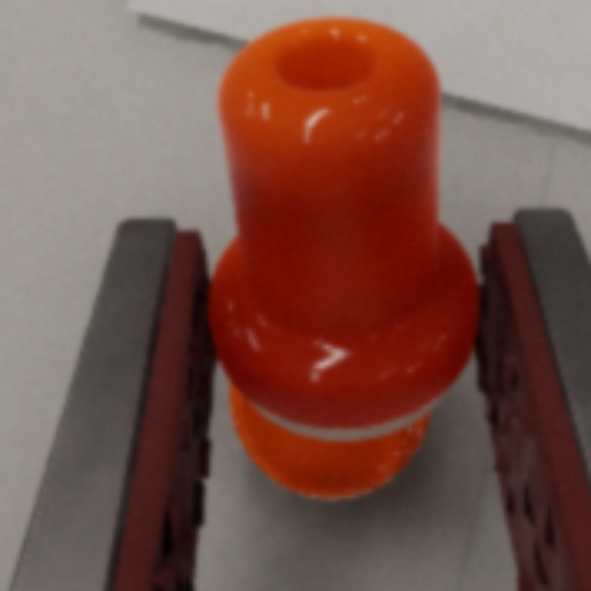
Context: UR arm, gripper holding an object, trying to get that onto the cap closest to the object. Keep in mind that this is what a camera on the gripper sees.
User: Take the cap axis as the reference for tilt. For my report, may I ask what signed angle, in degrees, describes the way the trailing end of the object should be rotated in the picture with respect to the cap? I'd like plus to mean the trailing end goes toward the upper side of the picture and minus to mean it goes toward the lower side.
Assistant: -29°
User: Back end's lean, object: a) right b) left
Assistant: b
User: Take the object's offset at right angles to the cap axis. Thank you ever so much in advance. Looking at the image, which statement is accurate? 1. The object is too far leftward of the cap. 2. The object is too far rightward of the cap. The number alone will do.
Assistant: 2
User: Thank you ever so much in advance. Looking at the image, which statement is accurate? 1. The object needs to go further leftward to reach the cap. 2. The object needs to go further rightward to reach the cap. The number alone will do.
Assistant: 1
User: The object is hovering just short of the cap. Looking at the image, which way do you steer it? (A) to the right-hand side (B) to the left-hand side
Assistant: B
